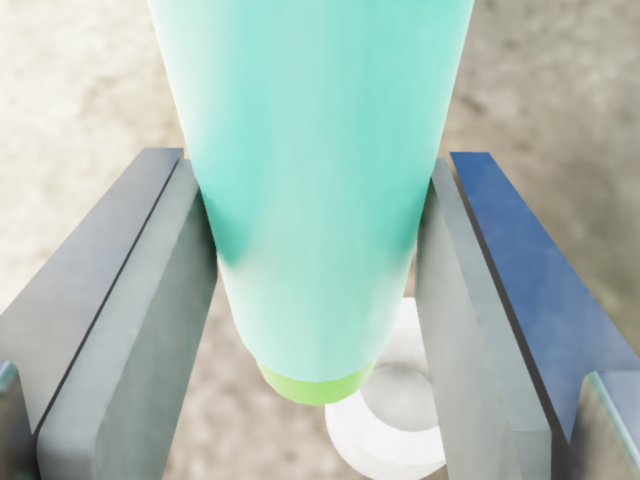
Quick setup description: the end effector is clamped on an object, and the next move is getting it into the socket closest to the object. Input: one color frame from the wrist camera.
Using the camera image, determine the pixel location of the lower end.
[316, 347]

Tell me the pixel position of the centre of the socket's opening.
[410, 378]

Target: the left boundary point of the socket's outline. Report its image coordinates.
[358, 378]

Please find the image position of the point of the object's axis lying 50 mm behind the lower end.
[313, 181]

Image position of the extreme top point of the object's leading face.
[316, 291]

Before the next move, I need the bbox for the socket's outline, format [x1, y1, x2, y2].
[358, 326, 463, 432]

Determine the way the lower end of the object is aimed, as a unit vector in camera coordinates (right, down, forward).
[0.00, 0.47, 0.88]

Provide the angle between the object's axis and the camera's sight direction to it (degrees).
20°

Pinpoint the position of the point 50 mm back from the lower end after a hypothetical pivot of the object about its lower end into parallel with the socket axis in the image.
[311, 223]

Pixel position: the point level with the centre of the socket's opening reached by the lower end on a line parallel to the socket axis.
[318, 403]

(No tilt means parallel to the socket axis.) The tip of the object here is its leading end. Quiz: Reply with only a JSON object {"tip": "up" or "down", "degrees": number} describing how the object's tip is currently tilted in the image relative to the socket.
{"tip": "down", "degrees": 6}

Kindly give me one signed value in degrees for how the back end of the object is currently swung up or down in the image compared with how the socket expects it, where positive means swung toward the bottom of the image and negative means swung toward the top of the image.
-6°

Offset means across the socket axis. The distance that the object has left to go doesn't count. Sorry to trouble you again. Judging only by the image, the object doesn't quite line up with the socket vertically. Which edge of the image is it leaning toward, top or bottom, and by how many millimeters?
Bottom, 6 mm
